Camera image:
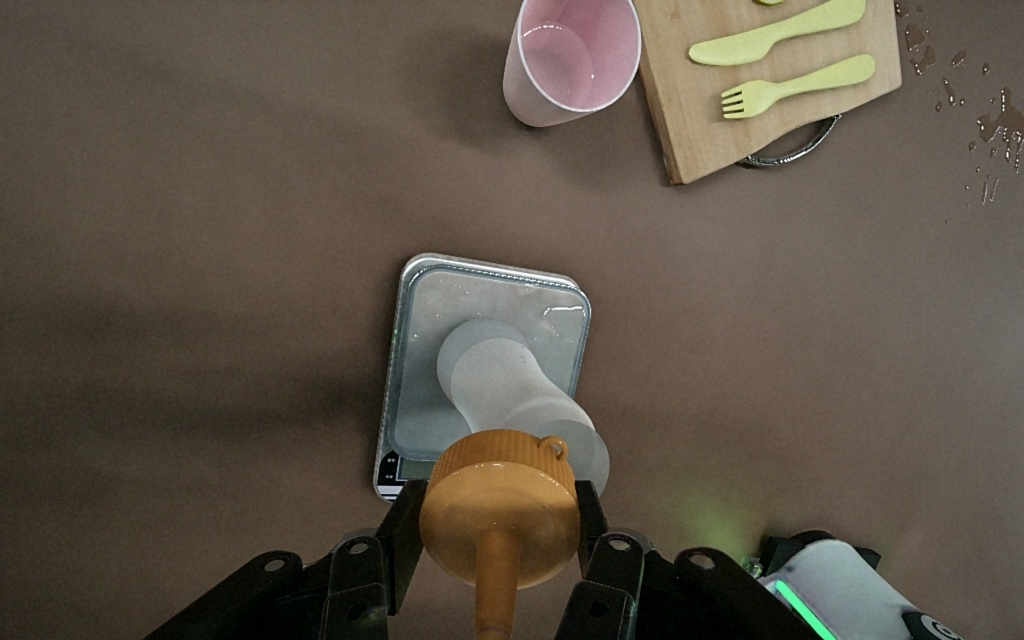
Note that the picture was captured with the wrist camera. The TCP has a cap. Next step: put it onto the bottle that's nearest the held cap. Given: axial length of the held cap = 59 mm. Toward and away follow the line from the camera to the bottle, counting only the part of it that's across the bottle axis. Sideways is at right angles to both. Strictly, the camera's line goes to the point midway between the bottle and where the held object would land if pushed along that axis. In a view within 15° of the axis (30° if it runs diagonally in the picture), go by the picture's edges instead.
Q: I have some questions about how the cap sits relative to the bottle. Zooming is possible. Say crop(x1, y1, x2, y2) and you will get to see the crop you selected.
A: crop(320, 280, 680, 640)
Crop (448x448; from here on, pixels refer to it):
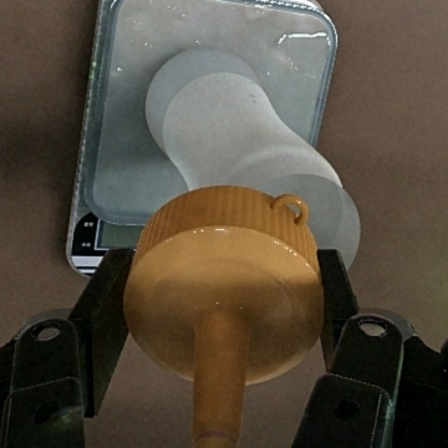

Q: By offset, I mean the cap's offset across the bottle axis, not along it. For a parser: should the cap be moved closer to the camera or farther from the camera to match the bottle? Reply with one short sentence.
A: It should be moved farther from the camera.

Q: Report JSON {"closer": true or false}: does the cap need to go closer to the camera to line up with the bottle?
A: {"closer": false}

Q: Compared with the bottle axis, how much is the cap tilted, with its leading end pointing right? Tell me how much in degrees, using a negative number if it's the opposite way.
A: 17

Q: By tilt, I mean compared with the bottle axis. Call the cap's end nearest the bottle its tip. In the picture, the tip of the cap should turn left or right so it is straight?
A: left
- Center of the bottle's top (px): [278, 221]
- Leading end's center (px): [227, 263]
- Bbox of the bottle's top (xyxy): [206, 153, 345, 287]
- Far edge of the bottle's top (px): [304, 277]
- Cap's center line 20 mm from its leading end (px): [223, 319]
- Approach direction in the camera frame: [-0.24, -0.20, 0.95]
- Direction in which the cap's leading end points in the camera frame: [0.02, -0.32, 0.95]
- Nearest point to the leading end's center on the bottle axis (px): [299, 257]
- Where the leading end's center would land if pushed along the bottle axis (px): [213, 226]
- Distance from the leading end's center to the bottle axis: 22.7 mm
